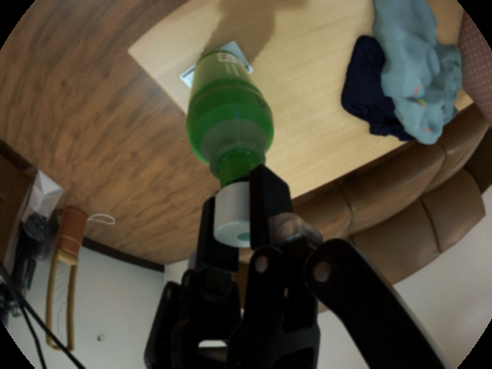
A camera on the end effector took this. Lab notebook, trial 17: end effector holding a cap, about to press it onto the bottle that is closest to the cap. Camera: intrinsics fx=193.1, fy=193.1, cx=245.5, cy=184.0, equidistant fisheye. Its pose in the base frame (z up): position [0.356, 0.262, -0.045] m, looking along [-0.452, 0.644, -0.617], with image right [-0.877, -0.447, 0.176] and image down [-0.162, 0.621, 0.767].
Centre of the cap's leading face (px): x=245, y=199
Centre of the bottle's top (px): x=243, y=190
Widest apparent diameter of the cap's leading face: 59 px
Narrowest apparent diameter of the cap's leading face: 33 px
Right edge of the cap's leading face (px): x=274, y=196
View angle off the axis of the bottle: 53°
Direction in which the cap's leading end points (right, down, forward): [-0.04, -0.78, 0.62]
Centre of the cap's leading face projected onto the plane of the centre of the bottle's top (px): x=243, y=189
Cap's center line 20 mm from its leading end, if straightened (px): x=252, y=235
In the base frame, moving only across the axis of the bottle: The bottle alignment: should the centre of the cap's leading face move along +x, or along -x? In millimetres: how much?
-x, 0.3 mm
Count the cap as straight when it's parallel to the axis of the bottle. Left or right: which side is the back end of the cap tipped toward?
Left
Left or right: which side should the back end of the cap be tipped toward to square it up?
Right
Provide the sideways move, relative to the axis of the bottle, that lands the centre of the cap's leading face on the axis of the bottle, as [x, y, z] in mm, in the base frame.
[-0.3, 0.2, 0.0]
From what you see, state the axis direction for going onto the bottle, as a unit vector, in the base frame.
[0.00, 0.00, -1.00]
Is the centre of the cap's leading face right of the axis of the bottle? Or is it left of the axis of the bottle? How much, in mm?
Left, 0.1 mm
